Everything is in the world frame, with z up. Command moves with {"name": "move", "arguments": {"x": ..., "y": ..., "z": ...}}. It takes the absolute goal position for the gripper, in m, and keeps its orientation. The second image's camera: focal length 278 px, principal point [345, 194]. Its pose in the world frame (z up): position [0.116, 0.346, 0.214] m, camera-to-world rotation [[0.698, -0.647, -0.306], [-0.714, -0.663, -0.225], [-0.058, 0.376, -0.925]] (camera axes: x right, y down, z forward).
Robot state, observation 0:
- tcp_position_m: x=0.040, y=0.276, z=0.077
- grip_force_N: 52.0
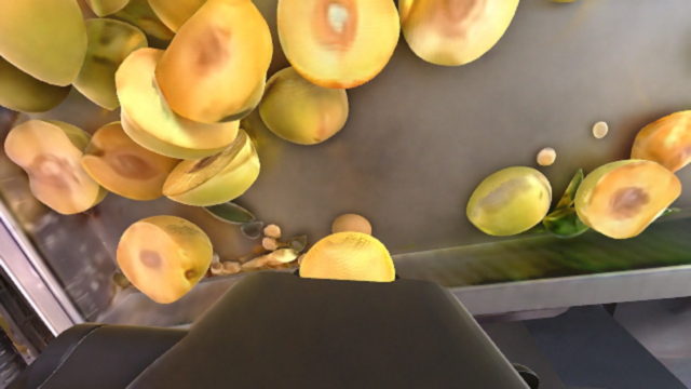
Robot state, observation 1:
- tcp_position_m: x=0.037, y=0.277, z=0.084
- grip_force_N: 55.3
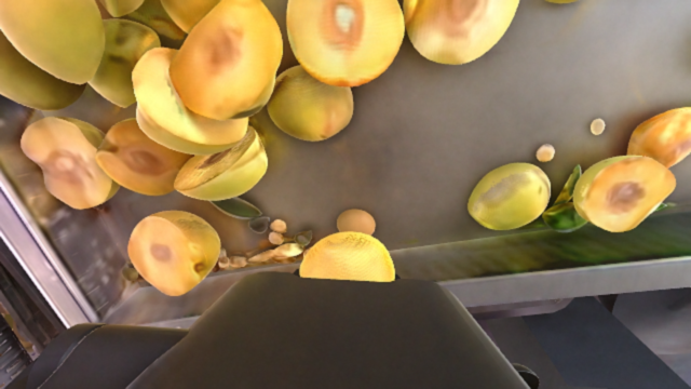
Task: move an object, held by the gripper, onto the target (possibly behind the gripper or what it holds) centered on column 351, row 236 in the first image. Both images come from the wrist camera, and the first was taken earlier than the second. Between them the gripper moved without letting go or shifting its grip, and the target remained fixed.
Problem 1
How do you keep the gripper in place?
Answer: {"name": "move", "arguments": {"x": 0.037, "y": 0.277, "z": 0.084}}
